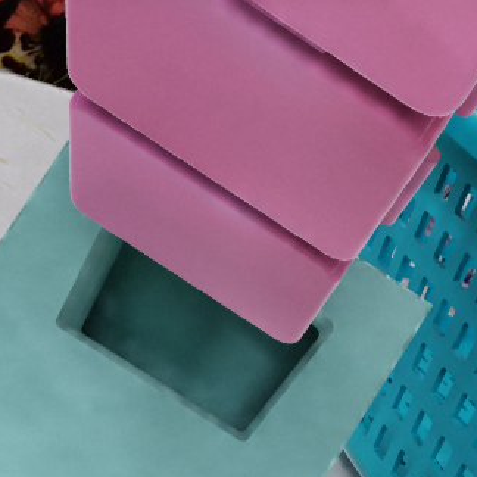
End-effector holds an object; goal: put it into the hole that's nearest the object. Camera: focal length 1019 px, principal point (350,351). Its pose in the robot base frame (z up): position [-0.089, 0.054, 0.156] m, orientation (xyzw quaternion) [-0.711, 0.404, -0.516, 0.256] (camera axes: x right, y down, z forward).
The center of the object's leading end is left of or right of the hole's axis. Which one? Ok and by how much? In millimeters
5.7 mm right
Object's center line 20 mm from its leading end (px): (252,140)
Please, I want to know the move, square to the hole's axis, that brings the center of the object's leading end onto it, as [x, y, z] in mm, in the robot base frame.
[-5.5, -1.9, -12.3]
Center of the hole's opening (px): (190,318)
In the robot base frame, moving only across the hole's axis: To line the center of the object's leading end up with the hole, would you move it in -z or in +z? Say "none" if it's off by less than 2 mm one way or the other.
-z
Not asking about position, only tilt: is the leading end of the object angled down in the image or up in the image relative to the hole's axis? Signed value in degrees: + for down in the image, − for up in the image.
14.7
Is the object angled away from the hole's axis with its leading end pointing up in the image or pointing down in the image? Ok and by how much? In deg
14.7 deg down
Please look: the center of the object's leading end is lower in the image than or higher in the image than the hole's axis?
Higher
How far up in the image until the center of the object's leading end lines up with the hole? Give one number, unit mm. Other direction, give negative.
-12.3
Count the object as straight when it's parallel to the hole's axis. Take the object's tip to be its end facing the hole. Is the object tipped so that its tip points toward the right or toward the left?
Its tip points toward the left.
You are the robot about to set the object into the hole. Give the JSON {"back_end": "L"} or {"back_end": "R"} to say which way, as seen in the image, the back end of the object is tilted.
{"back_end": "R"}
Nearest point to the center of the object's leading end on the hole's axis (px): (182,307)
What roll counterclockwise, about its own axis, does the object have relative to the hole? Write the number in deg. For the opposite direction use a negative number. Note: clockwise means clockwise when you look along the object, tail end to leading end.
-0.7
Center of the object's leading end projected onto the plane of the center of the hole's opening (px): (228,238)
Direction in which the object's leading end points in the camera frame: [-0.25, 0.27, 0.93]
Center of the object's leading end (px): (227,212)
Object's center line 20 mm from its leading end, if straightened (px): (227,184)
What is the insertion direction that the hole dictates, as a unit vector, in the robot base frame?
[0.91, 0.03, -0.41]
